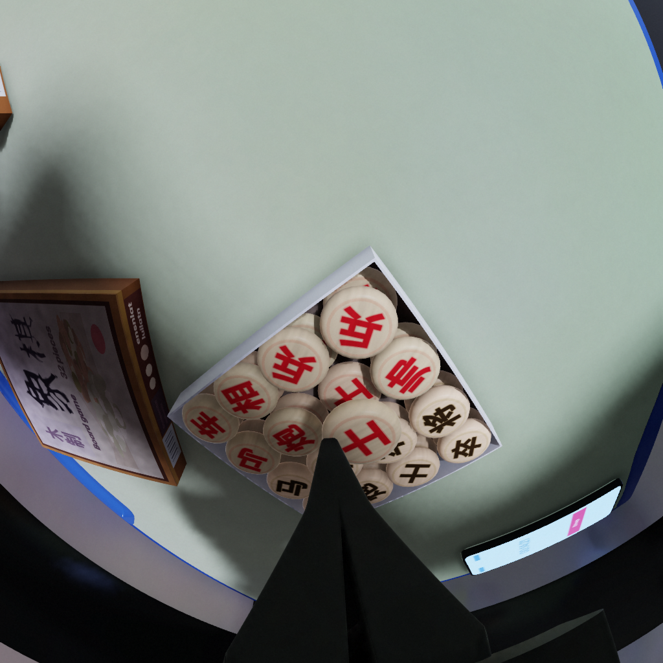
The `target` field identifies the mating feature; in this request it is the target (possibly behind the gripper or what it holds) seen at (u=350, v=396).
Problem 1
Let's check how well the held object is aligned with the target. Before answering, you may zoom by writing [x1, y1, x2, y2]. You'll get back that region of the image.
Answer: [280, 320, 450, 490]
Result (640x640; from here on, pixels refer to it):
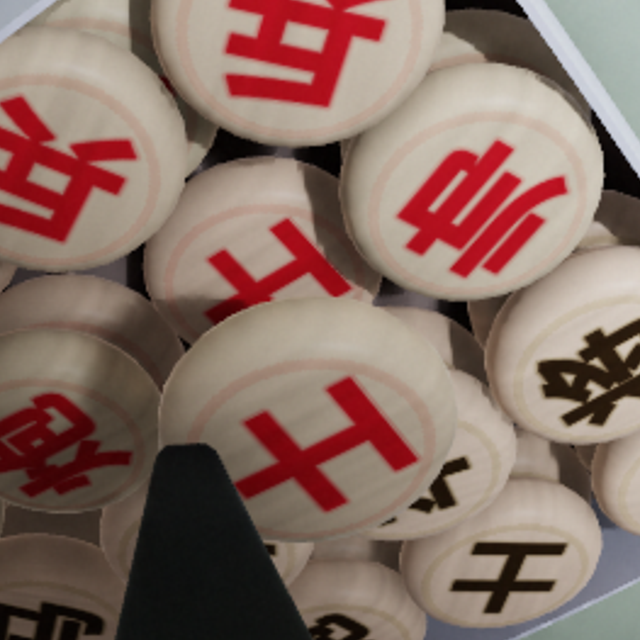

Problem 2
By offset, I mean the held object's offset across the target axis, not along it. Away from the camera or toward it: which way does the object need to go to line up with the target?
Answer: away

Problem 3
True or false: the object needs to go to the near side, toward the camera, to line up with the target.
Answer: False

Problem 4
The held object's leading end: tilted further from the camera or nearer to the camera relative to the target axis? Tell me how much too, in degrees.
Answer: Further, 3°

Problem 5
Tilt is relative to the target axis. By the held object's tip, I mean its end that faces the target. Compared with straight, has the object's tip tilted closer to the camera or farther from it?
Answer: Farther from the camera.

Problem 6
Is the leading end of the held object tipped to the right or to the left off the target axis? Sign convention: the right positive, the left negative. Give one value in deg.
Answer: -1

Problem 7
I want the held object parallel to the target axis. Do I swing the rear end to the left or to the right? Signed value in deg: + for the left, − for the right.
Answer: +1
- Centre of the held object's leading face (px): (304, 396)
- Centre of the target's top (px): (264, 286)
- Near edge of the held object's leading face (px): (299, 286)
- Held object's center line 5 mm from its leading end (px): (308, 432)
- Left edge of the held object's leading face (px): (167, 405)
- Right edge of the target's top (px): (379, 278)
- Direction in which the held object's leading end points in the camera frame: [0.00, -0.42, 0.91]
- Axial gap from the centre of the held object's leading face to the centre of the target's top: 22.4 mm
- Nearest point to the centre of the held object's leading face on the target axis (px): (270, 433)
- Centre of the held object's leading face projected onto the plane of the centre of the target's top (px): (293, 250)
